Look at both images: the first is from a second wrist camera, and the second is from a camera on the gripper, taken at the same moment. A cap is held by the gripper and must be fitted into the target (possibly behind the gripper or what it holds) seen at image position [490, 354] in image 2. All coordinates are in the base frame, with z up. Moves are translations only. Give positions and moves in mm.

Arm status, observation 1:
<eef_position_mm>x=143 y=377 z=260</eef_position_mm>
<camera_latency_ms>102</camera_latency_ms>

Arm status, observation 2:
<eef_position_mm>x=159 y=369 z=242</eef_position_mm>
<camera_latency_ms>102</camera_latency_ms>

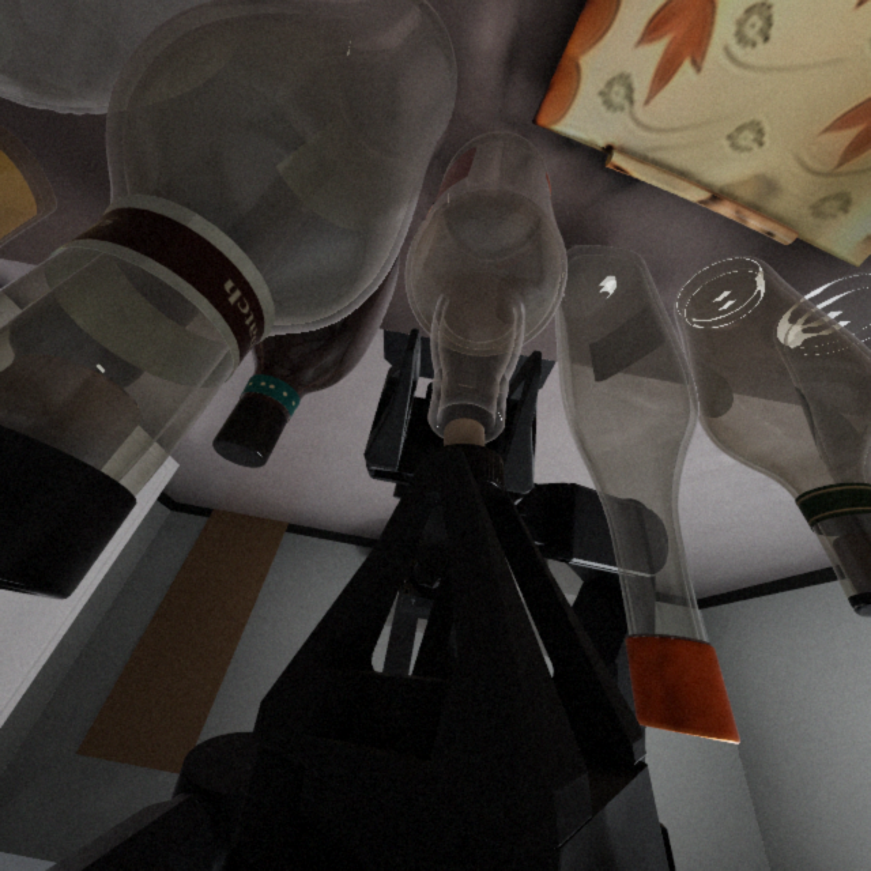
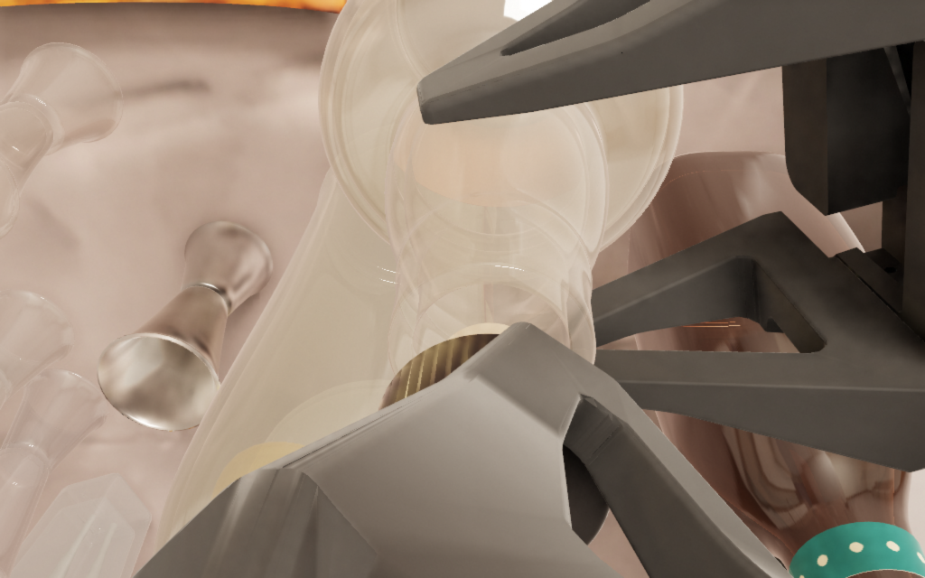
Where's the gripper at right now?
x=159 y=369 z=242
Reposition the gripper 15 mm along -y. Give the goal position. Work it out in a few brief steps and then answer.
Now at x=159 y=369 z=242
Move by x=0 y=-15 z=0
x: 159 + 0 = 159
y: 369 - 15 = 354
z: 242 + 0 = 242
Answer: x=159 y=354 z=242
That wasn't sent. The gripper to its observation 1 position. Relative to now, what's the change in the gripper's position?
x=-16 y=8 z=18
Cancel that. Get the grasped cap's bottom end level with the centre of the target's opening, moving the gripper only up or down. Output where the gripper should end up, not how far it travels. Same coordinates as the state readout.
x=159 y=369 z=239
